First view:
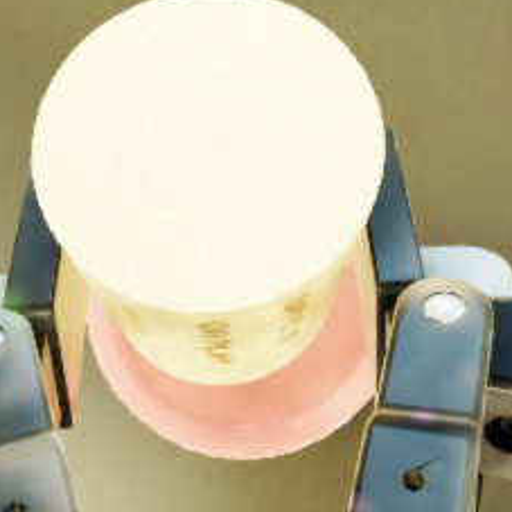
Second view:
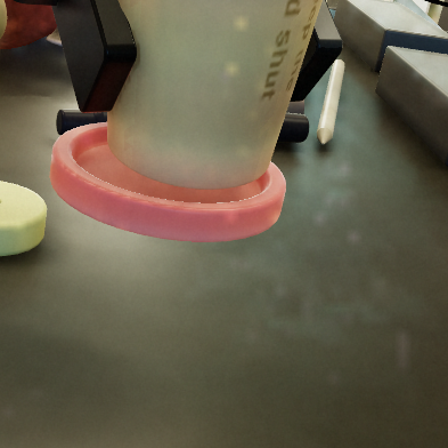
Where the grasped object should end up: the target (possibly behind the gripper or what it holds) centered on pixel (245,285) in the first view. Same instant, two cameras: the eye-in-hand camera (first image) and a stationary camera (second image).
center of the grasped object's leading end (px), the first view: (223, 271)
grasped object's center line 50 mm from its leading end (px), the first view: (210, 146)
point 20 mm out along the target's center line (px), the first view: (232, 259)
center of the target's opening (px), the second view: (170, 160)
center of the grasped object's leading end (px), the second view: (188, 148)
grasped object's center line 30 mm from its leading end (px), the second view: (209, 21)
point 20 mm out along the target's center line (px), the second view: (184, 75)
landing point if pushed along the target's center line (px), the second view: (186, 163)
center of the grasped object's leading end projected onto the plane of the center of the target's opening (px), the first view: (225, 275)
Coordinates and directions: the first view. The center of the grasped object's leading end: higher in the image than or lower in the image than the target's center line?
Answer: higher
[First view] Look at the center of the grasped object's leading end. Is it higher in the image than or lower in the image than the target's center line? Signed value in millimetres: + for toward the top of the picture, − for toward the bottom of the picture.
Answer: +1.5
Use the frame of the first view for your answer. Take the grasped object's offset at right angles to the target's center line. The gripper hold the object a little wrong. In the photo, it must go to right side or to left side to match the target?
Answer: Right side
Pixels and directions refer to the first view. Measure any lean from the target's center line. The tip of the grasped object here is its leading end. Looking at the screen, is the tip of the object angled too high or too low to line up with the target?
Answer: Too low
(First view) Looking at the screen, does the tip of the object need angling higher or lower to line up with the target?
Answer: Higher
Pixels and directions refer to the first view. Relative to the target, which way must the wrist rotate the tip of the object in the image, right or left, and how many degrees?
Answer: Right, 4 degrees
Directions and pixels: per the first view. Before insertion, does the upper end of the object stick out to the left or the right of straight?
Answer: right
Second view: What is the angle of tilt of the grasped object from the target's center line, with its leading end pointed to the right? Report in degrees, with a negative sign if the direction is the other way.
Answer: +1
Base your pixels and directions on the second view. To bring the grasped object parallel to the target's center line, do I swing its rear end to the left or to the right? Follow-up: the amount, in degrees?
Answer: right, 1 deg
